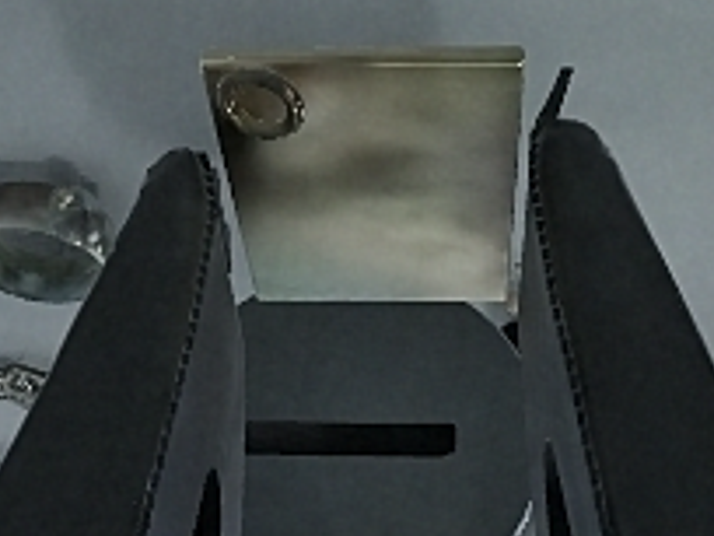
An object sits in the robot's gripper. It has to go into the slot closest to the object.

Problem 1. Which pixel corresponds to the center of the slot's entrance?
[344, 439]

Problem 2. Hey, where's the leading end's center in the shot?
[382, 296]

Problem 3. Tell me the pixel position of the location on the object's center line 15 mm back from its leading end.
[362, 190]

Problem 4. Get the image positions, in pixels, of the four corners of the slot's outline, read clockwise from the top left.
[236, 420], [456, 423], [456, 457], [232, 453]

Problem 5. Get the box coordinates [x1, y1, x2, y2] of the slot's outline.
[232, 420, 456, 457]

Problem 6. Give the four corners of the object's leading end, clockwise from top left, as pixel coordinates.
[261, 289], [505, 286], [505, 303], [260, 305]

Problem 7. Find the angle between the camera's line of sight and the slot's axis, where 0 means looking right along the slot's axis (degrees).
24

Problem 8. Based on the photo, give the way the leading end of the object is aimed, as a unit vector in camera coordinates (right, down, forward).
[0.09, 0.57, 0.81]

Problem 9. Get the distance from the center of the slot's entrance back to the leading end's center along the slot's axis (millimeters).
32

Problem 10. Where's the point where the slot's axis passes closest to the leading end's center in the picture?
[298, 276]

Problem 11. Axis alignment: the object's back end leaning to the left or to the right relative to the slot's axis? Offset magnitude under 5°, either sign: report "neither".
neither

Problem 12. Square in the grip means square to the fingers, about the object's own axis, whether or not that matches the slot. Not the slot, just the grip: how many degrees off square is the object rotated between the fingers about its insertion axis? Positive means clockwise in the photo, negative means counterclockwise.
2°

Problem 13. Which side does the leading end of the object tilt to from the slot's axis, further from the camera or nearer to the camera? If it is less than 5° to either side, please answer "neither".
neither

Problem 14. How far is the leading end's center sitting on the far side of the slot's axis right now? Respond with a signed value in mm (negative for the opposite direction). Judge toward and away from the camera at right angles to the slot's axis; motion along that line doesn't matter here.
-3

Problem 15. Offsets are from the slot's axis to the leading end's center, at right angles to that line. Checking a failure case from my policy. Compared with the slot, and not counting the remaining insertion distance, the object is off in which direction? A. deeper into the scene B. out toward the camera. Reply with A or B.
B

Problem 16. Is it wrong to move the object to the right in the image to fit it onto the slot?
Yes

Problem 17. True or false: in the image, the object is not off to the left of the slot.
True
